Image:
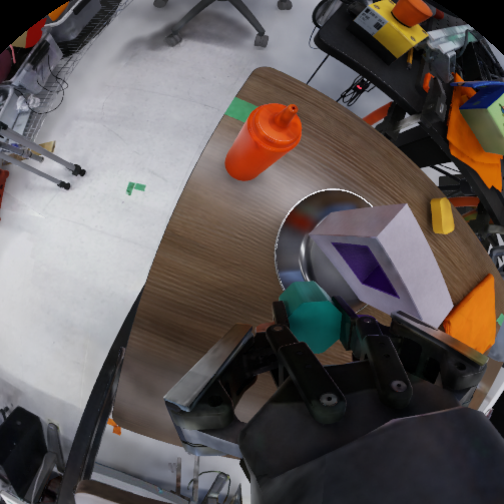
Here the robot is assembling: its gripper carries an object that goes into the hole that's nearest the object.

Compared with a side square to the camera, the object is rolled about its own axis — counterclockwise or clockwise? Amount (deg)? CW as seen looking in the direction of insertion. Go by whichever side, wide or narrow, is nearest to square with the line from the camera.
Clockwise, 26°
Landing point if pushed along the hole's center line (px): (359, 264)
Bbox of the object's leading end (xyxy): [312, 279, 345, 317]
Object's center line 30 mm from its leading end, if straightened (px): (296, 327)
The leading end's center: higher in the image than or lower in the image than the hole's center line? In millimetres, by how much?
Higher, 4.4 mm
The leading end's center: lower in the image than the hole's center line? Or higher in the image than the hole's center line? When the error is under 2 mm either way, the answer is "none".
Higher
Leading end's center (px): (327, 296)
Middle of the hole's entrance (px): (364, 268)
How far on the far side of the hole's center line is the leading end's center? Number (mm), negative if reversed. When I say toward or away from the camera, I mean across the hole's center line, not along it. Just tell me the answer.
2.2
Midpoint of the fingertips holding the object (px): (307, 310)
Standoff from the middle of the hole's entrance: 32.3 mm
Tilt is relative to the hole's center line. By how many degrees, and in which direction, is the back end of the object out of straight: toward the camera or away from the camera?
12°, away from the camera
